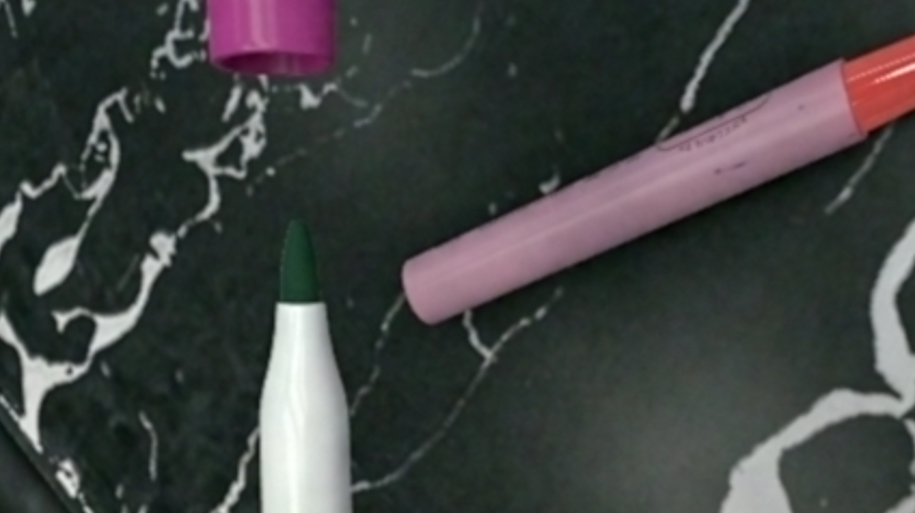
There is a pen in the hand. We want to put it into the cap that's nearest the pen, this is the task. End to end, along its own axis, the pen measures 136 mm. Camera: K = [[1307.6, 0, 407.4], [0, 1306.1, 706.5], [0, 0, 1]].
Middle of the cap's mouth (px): (274, 64)
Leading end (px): (298, 219)
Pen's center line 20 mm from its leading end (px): (305, 450)
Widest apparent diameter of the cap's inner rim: 108 px
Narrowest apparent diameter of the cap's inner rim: 22 px
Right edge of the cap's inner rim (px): (328, 64)
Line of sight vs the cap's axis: 80°
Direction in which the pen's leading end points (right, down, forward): [0.00, -0.91, -0.42]
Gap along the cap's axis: 12.9 mm
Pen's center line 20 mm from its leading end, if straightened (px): (305, 455)
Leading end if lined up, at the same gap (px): (279, 223)
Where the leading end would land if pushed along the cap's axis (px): (293, 54)
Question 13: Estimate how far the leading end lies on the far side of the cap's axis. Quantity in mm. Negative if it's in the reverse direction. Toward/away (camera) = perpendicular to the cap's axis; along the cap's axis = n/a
-4.1
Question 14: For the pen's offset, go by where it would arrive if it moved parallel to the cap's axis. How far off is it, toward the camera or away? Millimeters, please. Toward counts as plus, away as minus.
+4.1 mm
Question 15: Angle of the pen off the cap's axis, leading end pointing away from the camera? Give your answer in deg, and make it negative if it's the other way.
-9
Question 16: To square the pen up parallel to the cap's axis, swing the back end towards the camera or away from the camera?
Towards
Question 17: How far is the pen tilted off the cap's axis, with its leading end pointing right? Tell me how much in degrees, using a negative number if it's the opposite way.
0
